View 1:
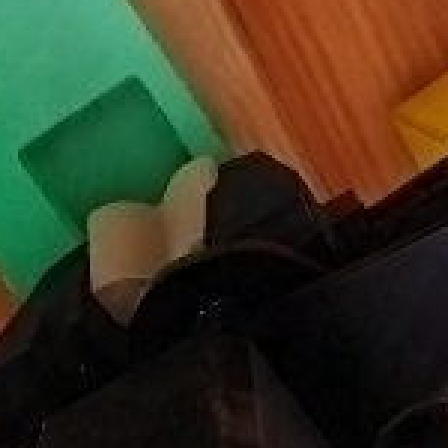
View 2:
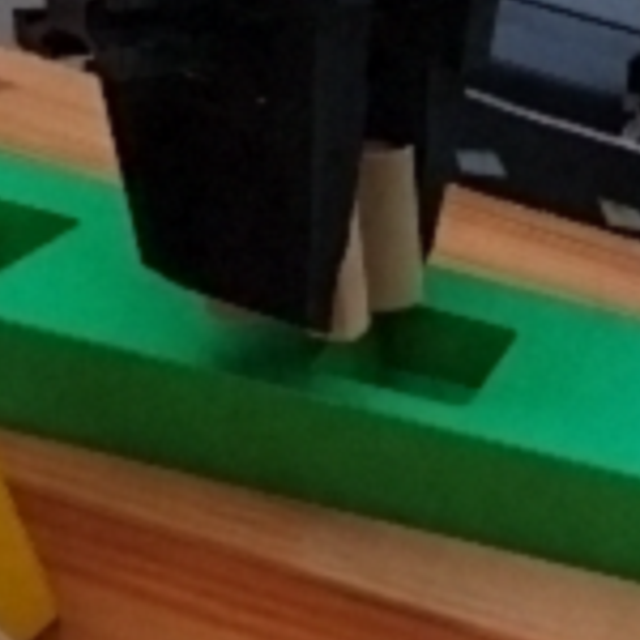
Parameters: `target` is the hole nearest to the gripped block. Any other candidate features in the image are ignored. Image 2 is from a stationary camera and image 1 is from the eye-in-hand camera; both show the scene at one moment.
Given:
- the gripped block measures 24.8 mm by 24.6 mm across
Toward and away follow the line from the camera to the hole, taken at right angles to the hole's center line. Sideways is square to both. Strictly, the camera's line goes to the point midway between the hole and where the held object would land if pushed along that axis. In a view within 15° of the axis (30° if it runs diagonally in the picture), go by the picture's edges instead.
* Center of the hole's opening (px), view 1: (115, 171)
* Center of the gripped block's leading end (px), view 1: (178, 236)
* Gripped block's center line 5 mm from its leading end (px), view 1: (181, 250)
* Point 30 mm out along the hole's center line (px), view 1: (142, 222)
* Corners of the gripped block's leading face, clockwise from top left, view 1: (83, 214), (208, 150), (270, 256), (151, 315)
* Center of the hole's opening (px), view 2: (419, 348)
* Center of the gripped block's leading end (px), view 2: (319, 307)
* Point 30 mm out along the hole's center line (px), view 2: (408, 176)
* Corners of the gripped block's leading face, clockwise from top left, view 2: (197, 316), (294, 275), (428, 299), (349, 345)
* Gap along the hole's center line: 4.9 mm
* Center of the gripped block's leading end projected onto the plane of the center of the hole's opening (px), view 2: (323, 333)
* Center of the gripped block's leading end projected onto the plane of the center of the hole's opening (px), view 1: (173, 228)
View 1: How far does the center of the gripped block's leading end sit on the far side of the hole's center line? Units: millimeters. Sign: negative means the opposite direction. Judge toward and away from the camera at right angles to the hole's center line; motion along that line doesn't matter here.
14.9
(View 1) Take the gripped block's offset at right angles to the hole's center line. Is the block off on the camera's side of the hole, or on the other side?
the other side
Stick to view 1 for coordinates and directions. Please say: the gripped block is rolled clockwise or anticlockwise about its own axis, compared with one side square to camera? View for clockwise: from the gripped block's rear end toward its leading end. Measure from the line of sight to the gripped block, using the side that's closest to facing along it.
Anticlockwise
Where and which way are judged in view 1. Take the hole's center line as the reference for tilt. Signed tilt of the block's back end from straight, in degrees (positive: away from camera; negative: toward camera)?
+7°
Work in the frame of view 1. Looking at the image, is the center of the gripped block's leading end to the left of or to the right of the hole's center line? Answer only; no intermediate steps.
Right
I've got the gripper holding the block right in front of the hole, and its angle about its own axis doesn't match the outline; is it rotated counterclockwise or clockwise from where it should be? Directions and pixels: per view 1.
It's rotated 4° clockwise from where it should be.
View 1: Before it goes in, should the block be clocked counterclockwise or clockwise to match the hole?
counterclockwise
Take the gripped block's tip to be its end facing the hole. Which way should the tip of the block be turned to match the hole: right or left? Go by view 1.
Left
